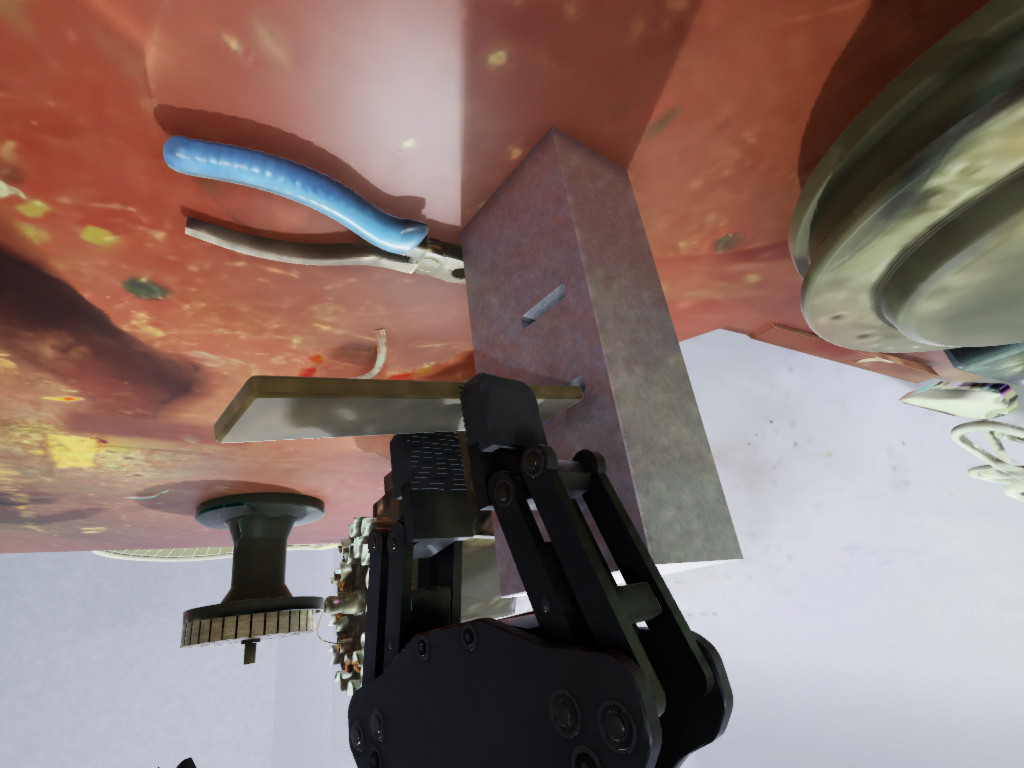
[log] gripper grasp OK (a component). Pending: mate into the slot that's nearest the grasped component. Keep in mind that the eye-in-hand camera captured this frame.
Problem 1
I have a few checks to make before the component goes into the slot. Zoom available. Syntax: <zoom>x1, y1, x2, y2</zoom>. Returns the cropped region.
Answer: <zoom>250, 130, 660, 540</zoom>
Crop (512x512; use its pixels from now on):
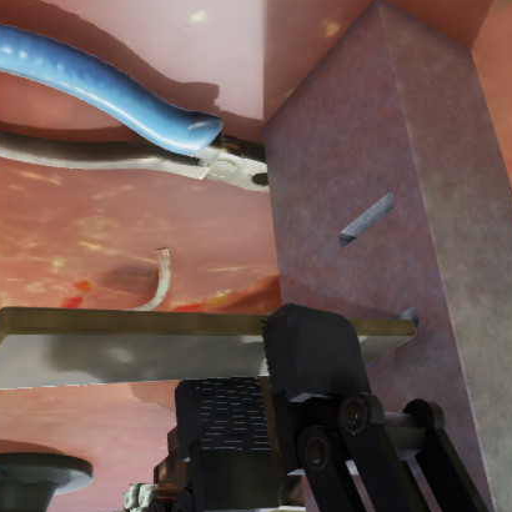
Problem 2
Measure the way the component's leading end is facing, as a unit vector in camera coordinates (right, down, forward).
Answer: [0.70, 0.02, 0.71]
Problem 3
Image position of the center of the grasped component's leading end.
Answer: (383, 346)
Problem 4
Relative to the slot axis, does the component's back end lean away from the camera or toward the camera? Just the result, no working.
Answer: Toward
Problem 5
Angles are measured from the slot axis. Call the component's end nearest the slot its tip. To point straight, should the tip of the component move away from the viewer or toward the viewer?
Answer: toward
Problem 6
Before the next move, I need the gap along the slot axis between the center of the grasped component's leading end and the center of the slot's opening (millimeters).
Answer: 3.2 mm
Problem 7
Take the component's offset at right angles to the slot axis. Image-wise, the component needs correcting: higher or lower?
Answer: Higher
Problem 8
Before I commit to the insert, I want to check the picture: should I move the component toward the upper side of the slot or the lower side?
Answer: Move it toward the upper side in the picture.
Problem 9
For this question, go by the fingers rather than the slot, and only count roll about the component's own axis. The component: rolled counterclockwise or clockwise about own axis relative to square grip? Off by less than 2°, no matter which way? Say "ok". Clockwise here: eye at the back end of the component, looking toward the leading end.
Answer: ok
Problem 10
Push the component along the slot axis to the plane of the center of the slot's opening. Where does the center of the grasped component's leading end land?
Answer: (393, 347)
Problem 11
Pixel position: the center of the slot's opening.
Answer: (385, 333)
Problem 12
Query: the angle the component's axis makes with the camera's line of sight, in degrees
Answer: 40°
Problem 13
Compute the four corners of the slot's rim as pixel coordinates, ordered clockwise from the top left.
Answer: (355, 341), (415, 304), (419, 324), (358, 359)
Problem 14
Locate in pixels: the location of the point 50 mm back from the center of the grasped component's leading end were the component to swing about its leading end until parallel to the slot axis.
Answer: (206, 314)
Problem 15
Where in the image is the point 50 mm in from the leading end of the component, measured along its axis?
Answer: (224, 348)
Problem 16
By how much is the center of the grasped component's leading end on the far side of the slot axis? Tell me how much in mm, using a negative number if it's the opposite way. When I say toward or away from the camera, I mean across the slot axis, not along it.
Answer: -3.8
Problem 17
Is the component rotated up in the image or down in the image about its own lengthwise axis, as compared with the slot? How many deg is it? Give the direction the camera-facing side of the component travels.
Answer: Up, 3°
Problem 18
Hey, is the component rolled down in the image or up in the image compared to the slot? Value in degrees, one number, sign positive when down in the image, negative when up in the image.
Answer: -3
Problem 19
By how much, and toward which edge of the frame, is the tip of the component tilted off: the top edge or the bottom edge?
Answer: 7° toward the top edge
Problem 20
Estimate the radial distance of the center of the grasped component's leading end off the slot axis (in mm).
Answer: 5.0 mm
